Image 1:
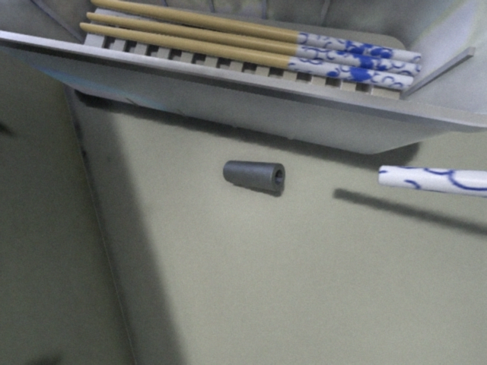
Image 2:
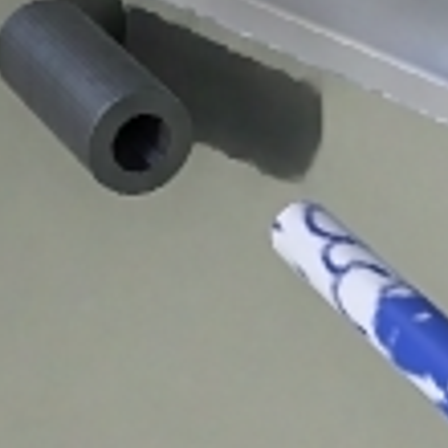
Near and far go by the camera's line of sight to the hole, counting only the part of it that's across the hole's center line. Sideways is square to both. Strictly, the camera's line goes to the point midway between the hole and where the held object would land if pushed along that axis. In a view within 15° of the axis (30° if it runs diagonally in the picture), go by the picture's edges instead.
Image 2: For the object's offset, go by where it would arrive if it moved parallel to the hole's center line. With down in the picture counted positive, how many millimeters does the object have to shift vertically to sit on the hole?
5 mm
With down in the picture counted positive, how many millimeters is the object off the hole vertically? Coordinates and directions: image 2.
-5 mm
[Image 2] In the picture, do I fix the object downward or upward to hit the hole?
Fix it downward in the picture.
